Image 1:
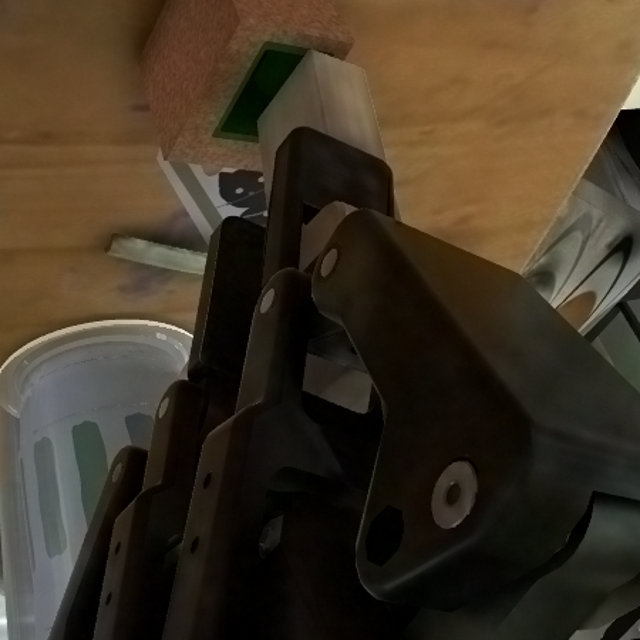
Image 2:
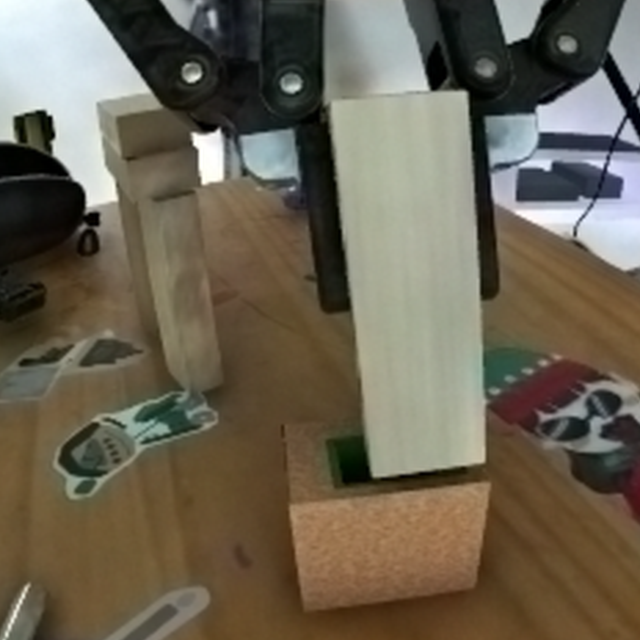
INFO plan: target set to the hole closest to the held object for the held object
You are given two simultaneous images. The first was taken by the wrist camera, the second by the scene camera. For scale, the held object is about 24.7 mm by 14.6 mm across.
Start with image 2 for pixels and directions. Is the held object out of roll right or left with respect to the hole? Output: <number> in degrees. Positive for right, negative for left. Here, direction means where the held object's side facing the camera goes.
-3

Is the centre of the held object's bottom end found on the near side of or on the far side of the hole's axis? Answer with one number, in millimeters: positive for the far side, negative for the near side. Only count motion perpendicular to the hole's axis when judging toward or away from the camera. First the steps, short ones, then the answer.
Image 2: leading end at x=423, y=455, hole at x=394, y=456
Image 1: leading end at x=309, y=94, hole at x=272, y=96
Let g be the gap along the axis, d the offset away from image 2's camera, and s the offset to the right in image 2
s ≈ 6.5 mm
In image 2 it looks 0.1 mm out along the axis: 0.78 g + 0.62 d - 0.02 s = 0.1
In image 1 it looks 2.9 mm out along the axis: 0.74 g - 0.55 d - 0.39 s = 2.9
Solving: g = 3.9 mm, d = -4.6 mm
=> -4.6

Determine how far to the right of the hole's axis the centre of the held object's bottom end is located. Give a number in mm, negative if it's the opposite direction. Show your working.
Leading end at x=423, y=455, hole at x=394, y=456
Gap along the axis ≈ 4.0 mm
Pushed straight in, it lands at x=423, y=469
Its miss has a component of 28.8 px right
Scale that way ≈ 4.41 px/mm
Offset = 28.8 / 4.41 = 6.5 mm
=> 6.5

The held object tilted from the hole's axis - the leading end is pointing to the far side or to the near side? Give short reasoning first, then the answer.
If it were straight, the held object would be seen about 51° from end-on
It's seen about 61° from end-on
Its rear end leans 61 - 51 = 10° to the far side, so its leading end points to the near side
=> Near side

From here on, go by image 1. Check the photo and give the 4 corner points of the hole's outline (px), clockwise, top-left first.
x=266, y=48, x=326, y=59, x=277, y=139, x=219, y=131

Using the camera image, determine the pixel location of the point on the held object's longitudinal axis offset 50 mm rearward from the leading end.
x=340, y=274

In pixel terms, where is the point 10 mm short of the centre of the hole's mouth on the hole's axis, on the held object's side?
x=284, y=126

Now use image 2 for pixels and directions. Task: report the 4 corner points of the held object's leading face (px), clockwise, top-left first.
x=365, y=448, x=470, y=434, x=486, y=464, x=371, y=480

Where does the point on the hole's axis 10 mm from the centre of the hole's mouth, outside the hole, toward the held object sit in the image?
x=395, y=420

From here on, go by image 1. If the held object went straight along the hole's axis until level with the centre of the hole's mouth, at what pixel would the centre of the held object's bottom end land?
x=304, y=83
